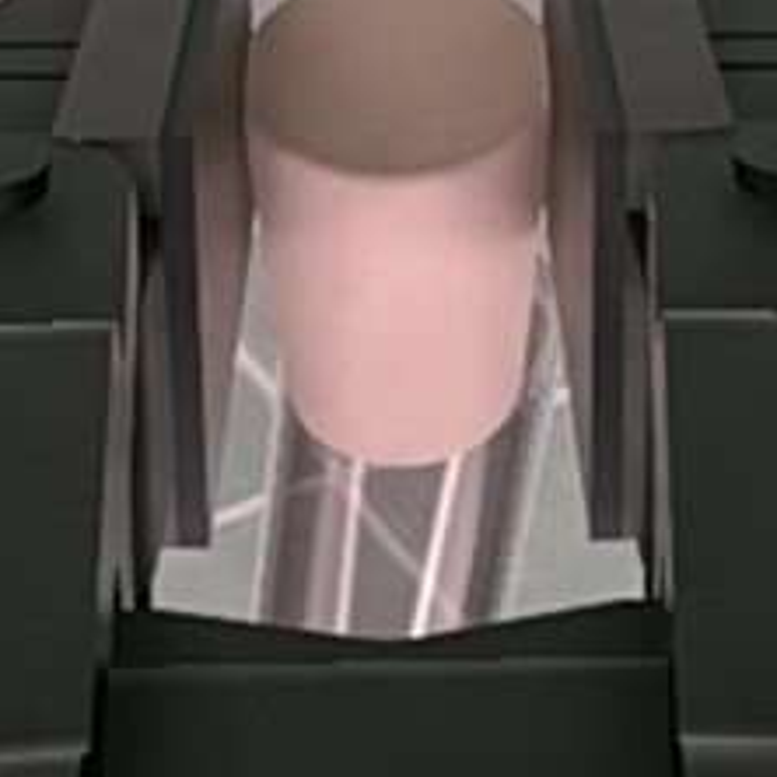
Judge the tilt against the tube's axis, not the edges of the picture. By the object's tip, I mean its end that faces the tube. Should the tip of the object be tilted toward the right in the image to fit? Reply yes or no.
no
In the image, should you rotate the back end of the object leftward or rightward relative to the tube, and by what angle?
Rightward, 7°
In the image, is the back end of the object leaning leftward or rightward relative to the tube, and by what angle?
Leftward, 7°
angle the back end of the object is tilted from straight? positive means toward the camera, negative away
+2°
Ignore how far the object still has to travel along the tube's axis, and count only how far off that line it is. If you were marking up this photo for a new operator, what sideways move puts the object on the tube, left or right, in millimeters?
Right, 0.9 mm
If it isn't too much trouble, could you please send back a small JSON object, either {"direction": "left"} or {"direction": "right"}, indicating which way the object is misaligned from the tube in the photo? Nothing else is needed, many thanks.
{"direction": "left"}
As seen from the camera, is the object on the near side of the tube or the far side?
near
